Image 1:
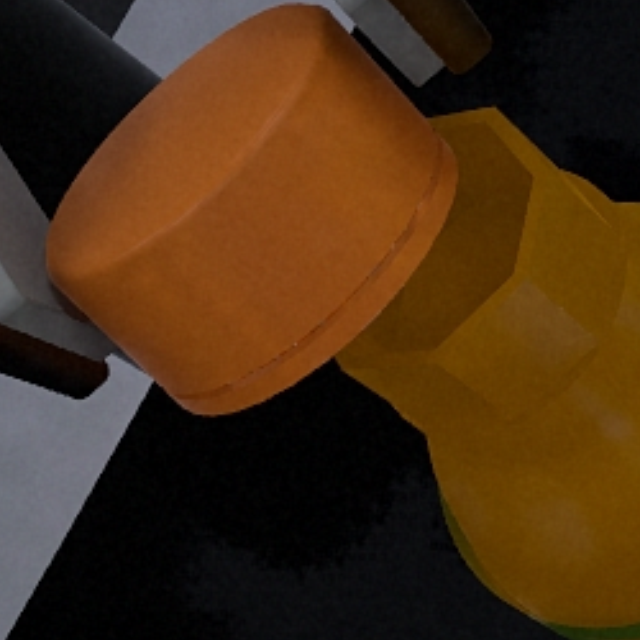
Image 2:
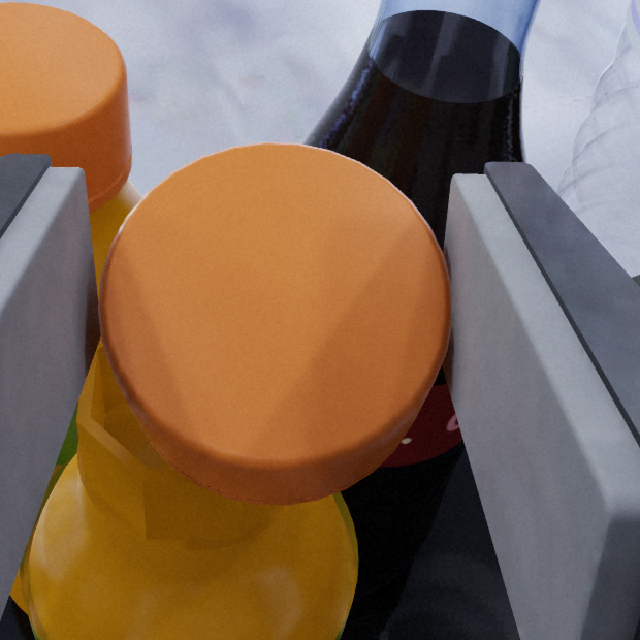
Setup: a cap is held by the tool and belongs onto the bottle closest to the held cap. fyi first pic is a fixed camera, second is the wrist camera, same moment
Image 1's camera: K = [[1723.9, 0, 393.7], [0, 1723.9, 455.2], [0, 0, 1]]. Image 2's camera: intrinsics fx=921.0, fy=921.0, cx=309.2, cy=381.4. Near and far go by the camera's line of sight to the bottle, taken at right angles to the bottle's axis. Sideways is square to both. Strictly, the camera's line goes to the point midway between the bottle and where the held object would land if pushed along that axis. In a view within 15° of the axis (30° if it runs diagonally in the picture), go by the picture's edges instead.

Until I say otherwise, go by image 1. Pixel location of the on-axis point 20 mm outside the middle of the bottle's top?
(277, 124)
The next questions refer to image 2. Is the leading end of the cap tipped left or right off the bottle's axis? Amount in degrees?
3° right
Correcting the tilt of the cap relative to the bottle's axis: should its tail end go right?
yes
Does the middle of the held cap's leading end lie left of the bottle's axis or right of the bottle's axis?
right
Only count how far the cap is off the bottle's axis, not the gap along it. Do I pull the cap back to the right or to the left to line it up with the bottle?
left
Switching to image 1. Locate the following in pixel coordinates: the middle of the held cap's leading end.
(314, 275)
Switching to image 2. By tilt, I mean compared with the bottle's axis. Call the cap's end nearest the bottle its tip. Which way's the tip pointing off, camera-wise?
Away from the camera.
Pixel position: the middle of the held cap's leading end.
(276, 356)
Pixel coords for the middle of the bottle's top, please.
(196, 384)
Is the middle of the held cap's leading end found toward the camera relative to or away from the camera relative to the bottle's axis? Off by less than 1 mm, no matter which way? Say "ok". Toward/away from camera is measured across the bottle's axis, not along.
ok
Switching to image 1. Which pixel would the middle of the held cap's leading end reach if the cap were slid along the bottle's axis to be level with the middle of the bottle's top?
(351, 303)
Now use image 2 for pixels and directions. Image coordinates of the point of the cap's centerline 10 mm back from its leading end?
(276, 323)
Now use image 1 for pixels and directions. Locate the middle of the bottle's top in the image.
(418, 238)
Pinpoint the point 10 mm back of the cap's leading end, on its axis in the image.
(238, 196)
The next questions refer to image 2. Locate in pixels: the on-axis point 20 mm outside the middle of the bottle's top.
(199, 255)
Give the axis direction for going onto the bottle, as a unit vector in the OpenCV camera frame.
[-0.11, 0.61, 0.79]
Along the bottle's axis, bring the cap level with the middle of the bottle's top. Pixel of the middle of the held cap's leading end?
(272, 387)
